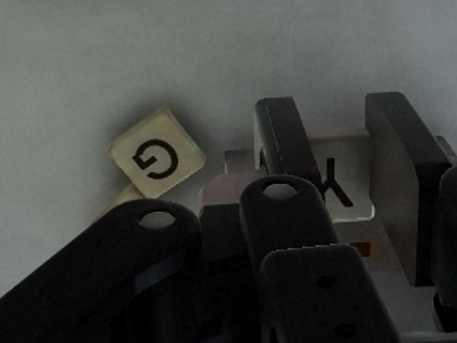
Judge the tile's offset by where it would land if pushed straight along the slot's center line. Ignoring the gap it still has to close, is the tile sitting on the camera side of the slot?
Yes
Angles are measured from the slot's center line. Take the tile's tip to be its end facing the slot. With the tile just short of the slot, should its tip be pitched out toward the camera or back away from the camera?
Out toward the camera
